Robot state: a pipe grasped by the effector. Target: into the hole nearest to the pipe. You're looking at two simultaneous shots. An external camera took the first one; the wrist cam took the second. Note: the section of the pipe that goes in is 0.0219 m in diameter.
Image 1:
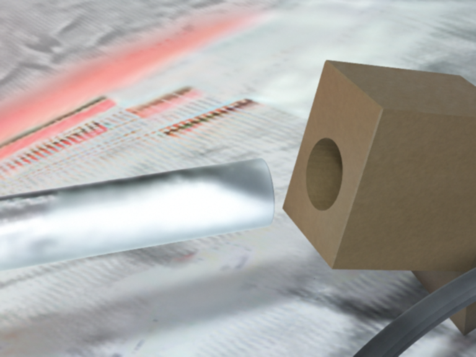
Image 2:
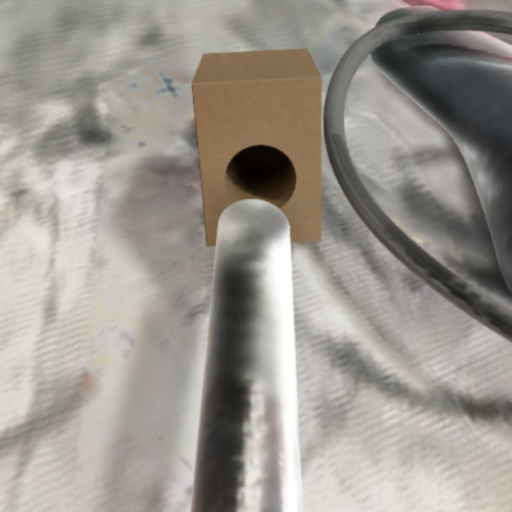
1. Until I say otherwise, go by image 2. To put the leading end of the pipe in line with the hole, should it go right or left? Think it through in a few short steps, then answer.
Leading end at (253, 226), hole at (260, 180)
Gap along the axis ≈ 16.8 mm
Pushed straight in, it lands at (253, 205)
Its miss has a component of 7.6 px left
Scale that way ≈ 3.1 px/mm
Offset = 7.6 / 3.1 = 2.5 mm
Answer: Right

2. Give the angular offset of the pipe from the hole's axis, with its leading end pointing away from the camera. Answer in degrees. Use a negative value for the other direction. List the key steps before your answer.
Leading end at (253, 226)
50 mm back along its center line: (250, 355)
If it were straight, that would be at (254, 317)
The difference has a component of 41.8 px away from the camera
At about 3.53 px/mm, that's 41.8 / 3.53 = 11.8 mm
Its back end leans asin(11.8 / 50) = 14° that way, so its leading end points towards the camera
Answer: -14

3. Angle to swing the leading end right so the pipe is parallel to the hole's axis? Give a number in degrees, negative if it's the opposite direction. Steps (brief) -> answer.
Leading end at (253, 226)
50 mm back along its center line: (250, 355)
If it were straight, that would be at (254, 317)
The difference has a component of 5.8 px left
At about 4.26 px/mm, that's 5.8 / 4.26 = 1.4 mm
Its back end leans asin(1.4 / 50) = 2° that way, so its leading end points right
Answer: -2

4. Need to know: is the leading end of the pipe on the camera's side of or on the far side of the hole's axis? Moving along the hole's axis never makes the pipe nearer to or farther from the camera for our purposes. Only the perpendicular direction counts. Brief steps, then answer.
Image 2: leading end at (253, 226), hole at (260, 180)
Image 1: leading end at (266, 191), hole at (323, 174)
Let g be the gap along the axis, d the offset away from image 2's camera, and s the offset to the right in image 2
s ≈ -2.4 mm
In image 2 it looks 13.8 mm out along the axis: 0.35 g + 0.94 d + 0.02 s = 13.8
In image 1 it looks 17.5 mm out along the axis: 0.87 g + 0.22 d - 0.45 s = 17.5
Solving: g = 16.7 mm, d = 8.5 mm
Answer: Far side

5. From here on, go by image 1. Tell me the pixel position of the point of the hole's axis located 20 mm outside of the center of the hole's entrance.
(267, 170)

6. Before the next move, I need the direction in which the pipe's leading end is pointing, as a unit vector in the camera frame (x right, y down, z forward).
[0.94, -0.14, 0.29]

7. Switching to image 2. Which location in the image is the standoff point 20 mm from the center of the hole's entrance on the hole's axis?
(261, 204)

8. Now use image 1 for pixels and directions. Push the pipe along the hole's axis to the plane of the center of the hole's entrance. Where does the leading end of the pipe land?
(313, 194)

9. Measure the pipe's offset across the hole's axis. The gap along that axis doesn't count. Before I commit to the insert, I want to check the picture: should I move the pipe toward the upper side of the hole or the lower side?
Move it toward the upper side in the picture.

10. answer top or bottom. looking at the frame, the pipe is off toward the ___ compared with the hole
bottom
